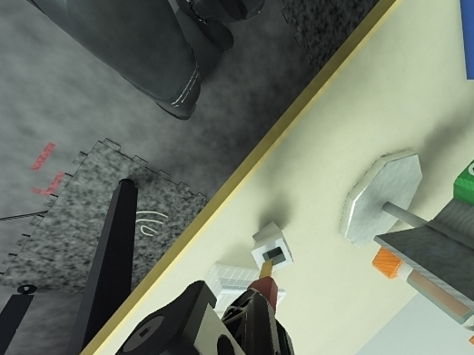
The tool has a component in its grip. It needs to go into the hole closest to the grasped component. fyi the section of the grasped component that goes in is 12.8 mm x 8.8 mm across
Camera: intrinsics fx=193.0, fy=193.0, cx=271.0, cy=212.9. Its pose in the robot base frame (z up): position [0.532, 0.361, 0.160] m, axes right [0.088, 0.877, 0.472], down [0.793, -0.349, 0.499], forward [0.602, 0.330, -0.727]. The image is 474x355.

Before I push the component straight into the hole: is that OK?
No. Tilt the component's back end 14.9° to the near side, pivoting on its leading end. Move the component 4.5 mm right. Then push it straight in.
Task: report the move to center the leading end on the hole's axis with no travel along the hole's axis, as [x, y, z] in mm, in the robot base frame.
[-0.6, 4.4, 1.8]
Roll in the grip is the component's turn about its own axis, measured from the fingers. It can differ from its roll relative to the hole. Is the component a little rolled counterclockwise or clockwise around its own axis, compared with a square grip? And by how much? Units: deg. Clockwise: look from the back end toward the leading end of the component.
1.0° clockwise
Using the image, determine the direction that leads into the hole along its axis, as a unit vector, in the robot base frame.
[0.56, 0.38, -0.73]
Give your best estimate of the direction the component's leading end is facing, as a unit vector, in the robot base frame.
[0.34, 0.51, -0.79]
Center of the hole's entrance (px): [274, 257]
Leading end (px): [268, 261]
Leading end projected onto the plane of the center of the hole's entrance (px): [268, 258]
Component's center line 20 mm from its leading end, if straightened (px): [266, 269]
